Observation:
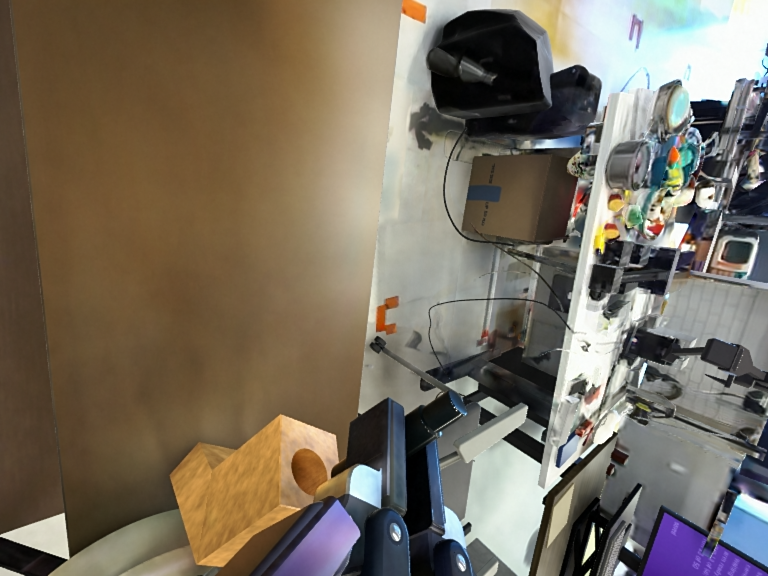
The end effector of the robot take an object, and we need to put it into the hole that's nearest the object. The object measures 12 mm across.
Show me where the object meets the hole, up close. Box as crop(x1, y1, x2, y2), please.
crop(250, 340, 460, 550)
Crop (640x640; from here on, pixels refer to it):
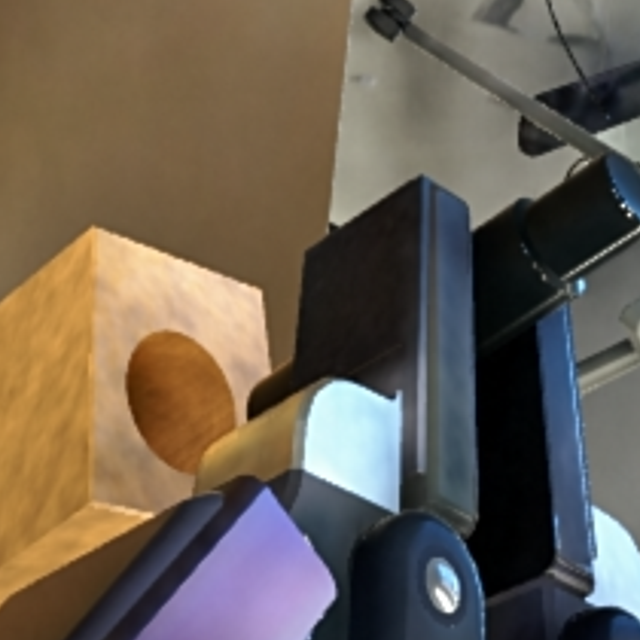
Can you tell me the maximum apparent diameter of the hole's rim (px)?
151 px
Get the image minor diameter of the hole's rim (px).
101 px
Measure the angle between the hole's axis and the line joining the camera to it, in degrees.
48.8°
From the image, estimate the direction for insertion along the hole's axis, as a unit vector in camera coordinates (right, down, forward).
[-0.72, 0.63, 0.29]
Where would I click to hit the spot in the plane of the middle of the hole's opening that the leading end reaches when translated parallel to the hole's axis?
(241, 455)
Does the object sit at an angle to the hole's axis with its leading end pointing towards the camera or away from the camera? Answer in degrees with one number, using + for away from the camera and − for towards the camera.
1.5
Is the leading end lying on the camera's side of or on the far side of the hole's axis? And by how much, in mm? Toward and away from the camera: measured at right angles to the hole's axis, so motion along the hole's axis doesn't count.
far side, 4.6 mm
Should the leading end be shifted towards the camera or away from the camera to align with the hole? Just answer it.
towards
